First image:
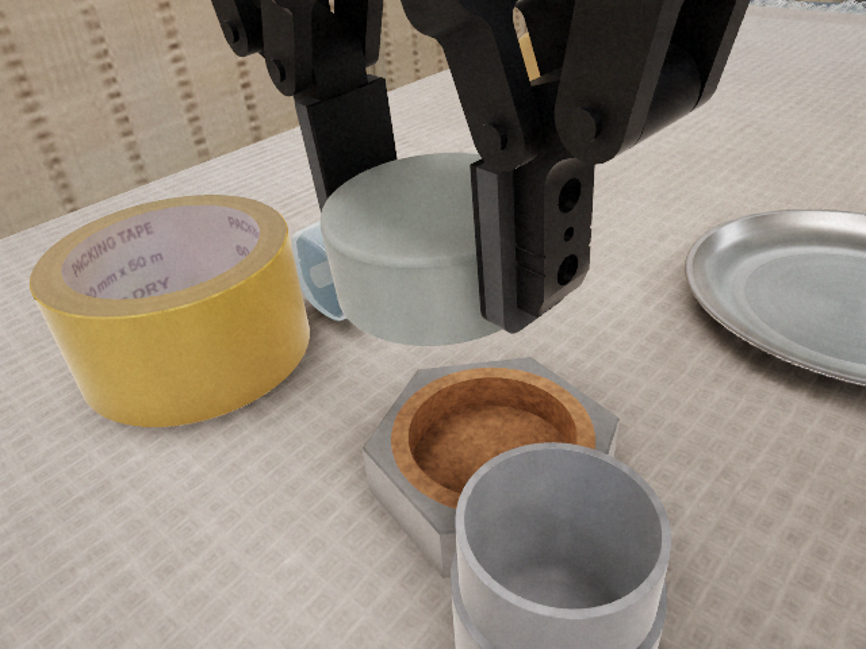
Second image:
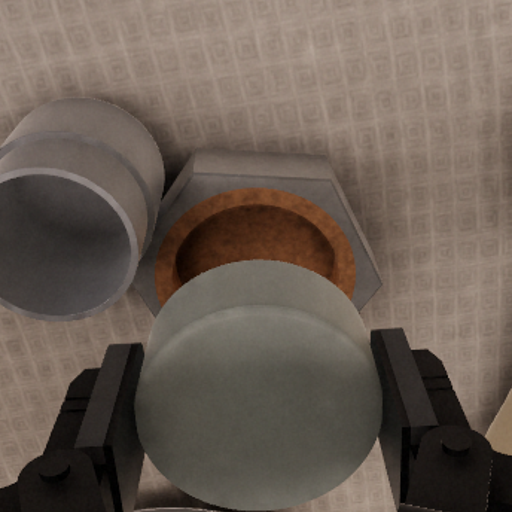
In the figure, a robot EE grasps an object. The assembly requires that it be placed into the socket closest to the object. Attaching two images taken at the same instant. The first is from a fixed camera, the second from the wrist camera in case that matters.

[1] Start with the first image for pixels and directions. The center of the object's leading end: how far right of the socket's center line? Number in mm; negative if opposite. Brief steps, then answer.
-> Leading end at (441, 279), socket at (491, 431)
Gap along the axis ≈ 64.1 mm
Pushed straight in, it lands at (452, 458)
Its miss has a component of 40.2 px left
Scale that way ≈ 3.23 px/mm
Offset = 40.2 / 3.23 = 12.4 mm
Answer: -12.4
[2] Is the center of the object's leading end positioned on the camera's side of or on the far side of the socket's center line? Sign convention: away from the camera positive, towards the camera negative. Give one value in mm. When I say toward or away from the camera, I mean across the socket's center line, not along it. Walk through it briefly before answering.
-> The first image: leading end at (441, 279), socket at (491, 431)
The second image: leading end at (259, 359), socket at (256, 279)
Let g be the gap along the axis, d the offset away from the first image's camera, and s the offset to the right in the first image
s ≈ -12.4 mm
In the first image it looks 37.3 mm out along the axis: 0.71 g + 0.71 d + 0.03 s = 37.3
In the second image it looks 0.2 mm across the axis (right is positive): 0.75 d - 0.66 s = 0.2
Solving: g = 63.7 mm, d = -10.6 mm
Answer: -10.6
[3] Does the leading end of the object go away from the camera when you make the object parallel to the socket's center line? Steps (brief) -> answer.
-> If it were straight, the object would be seen about 58° from end-on
It's seen about 56° from end-on
Its tail end leans 58 - 56 = 2° towards the camera, so its leading end points away from the camera
Answer: no
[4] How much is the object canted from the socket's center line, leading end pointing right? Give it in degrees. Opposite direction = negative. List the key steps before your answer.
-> Leading end at (441, 279)
20 mm back along its center line: (432, 207)
If it were straight, that would be at (436, 205)
The difference has a component of 3.9 px left
At about 4.35 px/mm, that's 3.9 / 4.35 = 0.9 mm
Its tail end leans asin(0.9 / 20) = 3° that way, so its leading end points right
Answer: 3
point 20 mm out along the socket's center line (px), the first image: (491, 383)
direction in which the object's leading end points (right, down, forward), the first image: [0.11, 0.78, 0.62]
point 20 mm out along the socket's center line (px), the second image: (257, 314)
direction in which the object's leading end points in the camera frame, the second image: [-0.06, -0.41, 0.91]
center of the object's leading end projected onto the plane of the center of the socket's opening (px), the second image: (255, 233)
